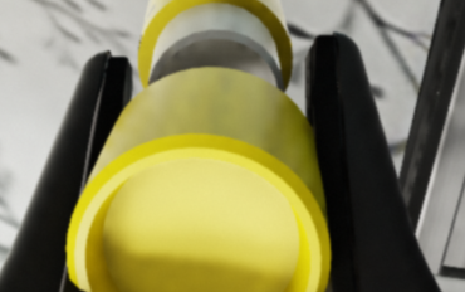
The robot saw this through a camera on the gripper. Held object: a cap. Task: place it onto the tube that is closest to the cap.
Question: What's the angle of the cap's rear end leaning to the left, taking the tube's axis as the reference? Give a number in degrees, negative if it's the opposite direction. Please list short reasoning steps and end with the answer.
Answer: Leading end at [213, 171]
20 mm back along its center line: [199, 251]
If it were straight, that would be at [213, 257]
The difference has a component of 13.6 px to the left
At about 10.16 px/mm, that's 13.6 / 10.16 = 1.3 mm
Its rear end leans asin(1.3 / 20) = 4° that way, so its leading end points to the right
Answer: 4

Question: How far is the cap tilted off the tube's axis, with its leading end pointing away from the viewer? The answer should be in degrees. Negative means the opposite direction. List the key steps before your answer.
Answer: If it were straight, the cap would be seen about 25° from end-on
It's seen about 23° from end-on
Its rear end leans 25 - 23 = 2° toward the viewer, so its leading end points away from the viewer
Answer: 2

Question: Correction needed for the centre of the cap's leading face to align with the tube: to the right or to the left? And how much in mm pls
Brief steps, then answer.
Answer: Leading end at [213, 171], tube at [216, 97]
Gap along the axis ≈ 24.4 mm
Pushed straight on, it lands at [212, 97]
Its miss has a component of 3.4 px to the left
Scale that way ≈ 7.05 px/mm
Offset = 3.4 / 7.05 = 0.5 mm
Answer: Right, 0.5 mm

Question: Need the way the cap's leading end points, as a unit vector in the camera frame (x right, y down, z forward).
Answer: [0.00, -0.27, 0.96]

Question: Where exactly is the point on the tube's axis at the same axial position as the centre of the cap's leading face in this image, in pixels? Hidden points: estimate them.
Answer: [217, 170]
